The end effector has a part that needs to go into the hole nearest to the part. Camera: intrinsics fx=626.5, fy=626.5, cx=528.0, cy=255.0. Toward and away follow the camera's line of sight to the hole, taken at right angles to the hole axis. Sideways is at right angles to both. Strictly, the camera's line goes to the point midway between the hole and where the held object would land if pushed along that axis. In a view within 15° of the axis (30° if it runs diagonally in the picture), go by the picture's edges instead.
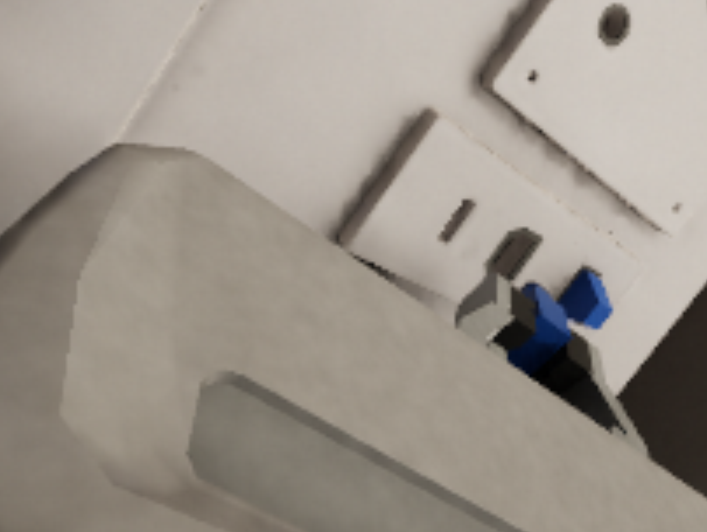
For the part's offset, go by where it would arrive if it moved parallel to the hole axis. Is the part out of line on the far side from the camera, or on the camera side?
On the camera side, 5 mm.
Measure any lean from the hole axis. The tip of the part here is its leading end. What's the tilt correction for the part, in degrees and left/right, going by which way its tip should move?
16° left
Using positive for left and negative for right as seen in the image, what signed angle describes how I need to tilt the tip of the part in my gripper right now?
16°
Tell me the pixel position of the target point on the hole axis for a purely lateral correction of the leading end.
(548, 294)
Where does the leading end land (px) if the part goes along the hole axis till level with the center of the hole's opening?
(486, 263)
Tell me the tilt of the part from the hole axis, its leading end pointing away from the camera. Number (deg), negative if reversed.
17
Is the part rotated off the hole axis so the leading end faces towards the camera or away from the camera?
away
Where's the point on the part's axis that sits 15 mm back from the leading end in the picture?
(526, 328)
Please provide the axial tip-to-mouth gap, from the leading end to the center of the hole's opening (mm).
26
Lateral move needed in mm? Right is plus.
8 mm
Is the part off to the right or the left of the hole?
It's off to the left.
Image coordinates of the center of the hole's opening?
(511, 256)
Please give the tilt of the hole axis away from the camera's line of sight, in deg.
40
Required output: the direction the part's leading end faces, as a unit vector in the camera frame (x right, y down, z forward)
[-0.09, -0.45, 0.89]
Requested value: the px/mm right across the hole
2.8
